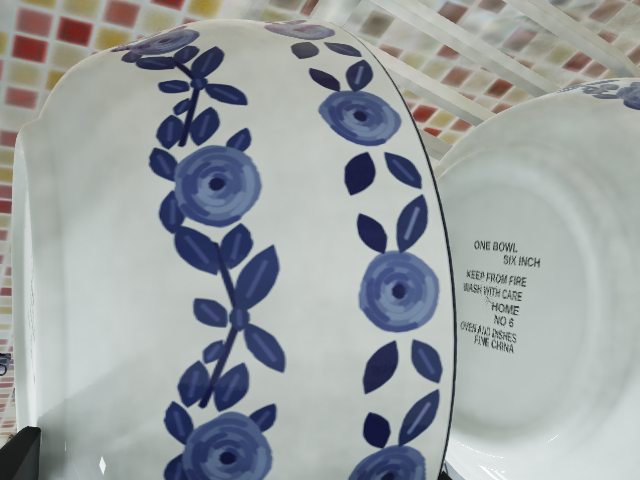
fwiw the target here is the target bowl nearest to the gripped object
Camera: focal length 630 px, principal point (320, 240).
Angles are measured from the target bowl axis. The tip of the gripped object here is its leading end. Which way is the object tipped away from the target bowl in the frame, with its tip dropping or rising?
rising
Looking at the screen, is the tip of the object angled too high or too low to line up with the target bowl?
Too high
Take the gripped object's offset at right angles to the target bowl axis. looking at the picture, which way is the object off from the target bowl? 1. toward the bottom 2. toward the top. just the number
1
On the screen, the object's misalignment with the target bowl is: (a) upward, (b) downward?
(b) downward
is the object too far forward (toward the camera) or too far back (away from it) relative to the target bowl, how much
too far back, 26.2 mm
